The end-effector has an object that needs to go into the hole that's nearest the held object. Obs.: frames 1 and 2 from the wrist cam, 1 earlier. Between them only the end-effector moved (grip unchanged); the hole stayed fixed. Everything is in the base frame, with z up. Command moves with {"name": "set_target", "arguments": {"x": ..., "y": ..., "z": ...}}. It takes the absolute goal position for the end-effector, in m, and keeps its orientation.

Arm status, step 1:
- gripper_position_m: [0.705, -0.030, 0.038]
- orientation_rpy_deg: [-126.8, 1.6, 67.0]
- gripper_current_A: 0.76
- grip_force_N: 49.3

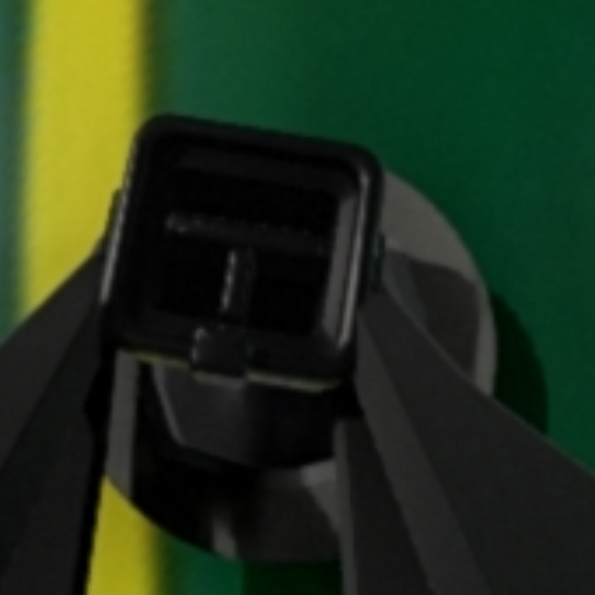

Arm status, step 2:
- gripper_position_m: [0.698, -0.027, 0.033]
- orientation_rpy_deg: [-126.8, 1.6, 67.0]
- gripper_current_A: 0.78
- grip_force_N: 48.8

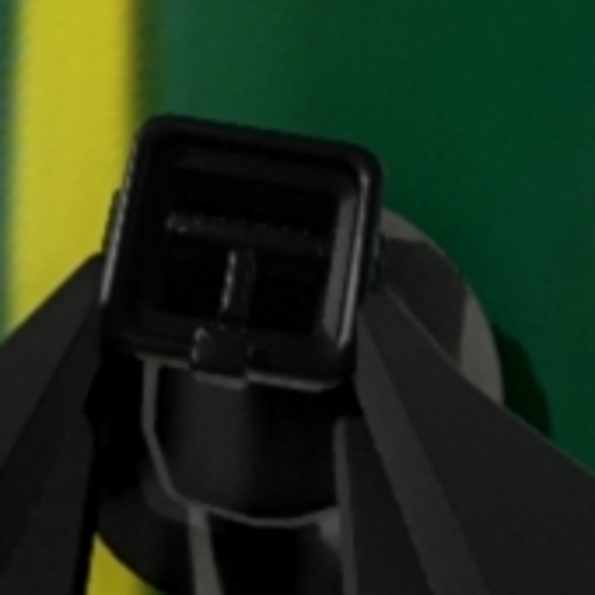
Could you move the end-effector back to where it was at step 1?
{"name": "set_target", "arguments": {"x": 0.705, "y": -0.030, "z": 0.038}}

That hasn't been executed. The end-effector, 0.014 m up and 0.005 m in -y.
{"name": "set_target", "arguments": {"x": 0.698, "y": -0.032, "z": 0.047}}
